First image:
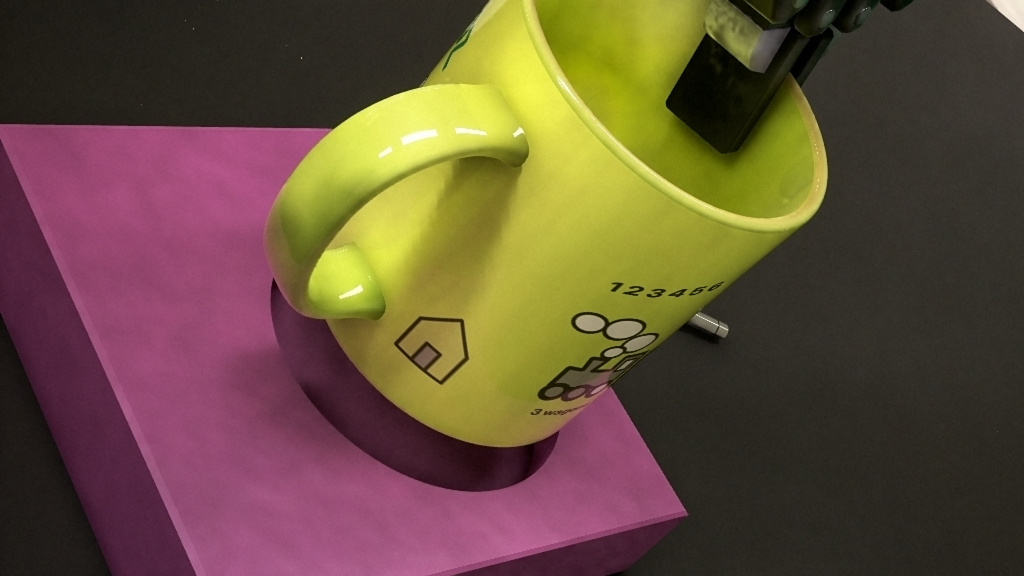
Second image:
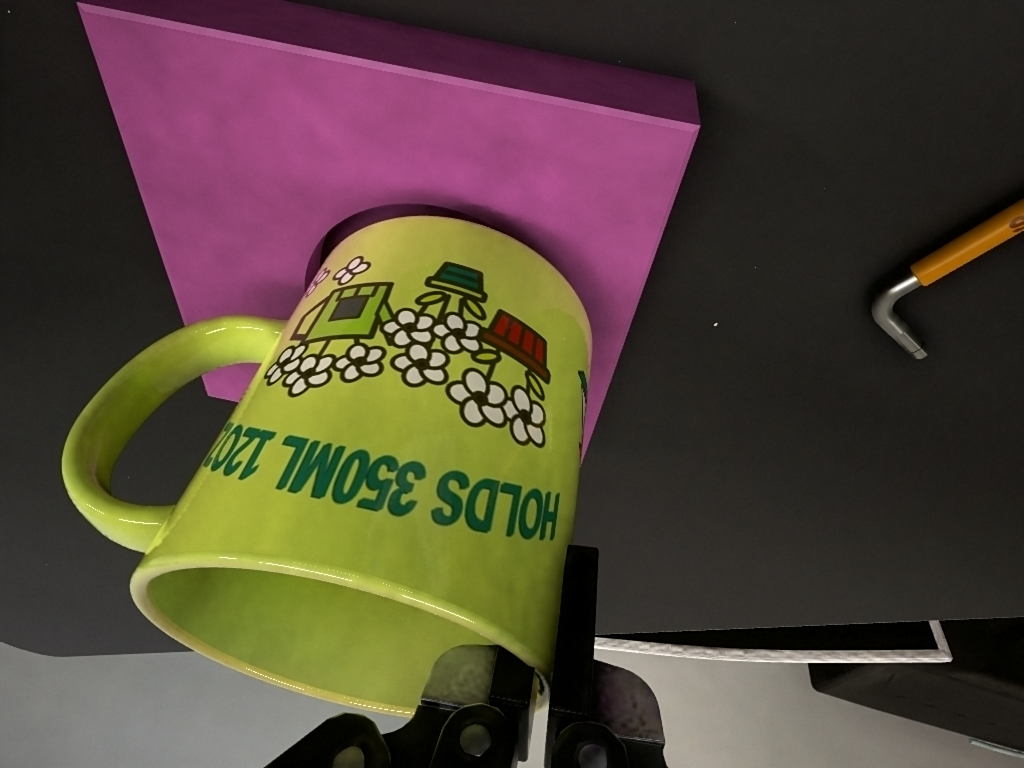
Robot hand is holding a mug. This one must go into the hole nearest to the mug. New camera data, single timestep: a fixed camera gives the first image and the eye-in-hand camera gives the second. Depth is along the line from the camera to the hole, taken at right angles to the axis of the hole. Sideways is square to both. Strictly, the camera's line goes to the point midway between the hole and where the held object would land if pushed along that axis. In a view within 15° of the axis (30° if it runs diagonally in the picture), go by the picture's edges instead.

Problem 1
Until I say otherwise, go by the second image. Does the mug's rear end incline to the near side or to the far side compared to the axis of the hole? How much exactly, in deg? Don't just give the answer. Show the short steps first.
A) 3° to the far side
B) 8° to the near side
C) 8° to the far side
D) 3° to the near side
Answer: If it were straight, the mug would be seen about 43° from end-on
It's seen about 46° from end-on
Its rear end leans 46 - 43 = 3° to the far side, so its leading end points to the near side
Answer: A

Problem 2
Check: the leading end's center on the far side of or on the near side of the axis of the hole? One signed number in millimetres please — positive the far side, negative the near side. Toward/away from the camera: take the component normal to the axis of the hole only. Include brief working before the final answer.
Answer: The second image: leading end at (453, 332), hole at (434, 325)
The first image: leading end at (449, 308), hole at (421, 349)
Let g be the gap along the axis, d the offset away from the second image's camera, and s the offset to the right in the second image
s ≈ 6.3 mm
In the second image it looks -0.3 mm out along the axis: 0.68 g + 0.74 d - 0.02 s = -0.3
In the first image it looks 12.8 mm out along the axis: 0.77 g - 0.44 d + 0.46 s = 12.8
Solving: g = 8.3 mm, d = -7.9 mm
Answer: -7.9
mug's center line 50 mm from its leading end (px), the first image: (562, 193)
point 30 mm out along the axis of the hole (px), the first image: (482, 277)
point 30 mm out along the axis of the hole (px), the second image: (408, 391)
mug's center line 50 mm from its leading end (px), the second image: (408, 470)
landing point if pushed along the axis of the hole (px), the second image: (459, 315)
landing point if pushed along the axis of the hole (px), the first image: (433, 327)
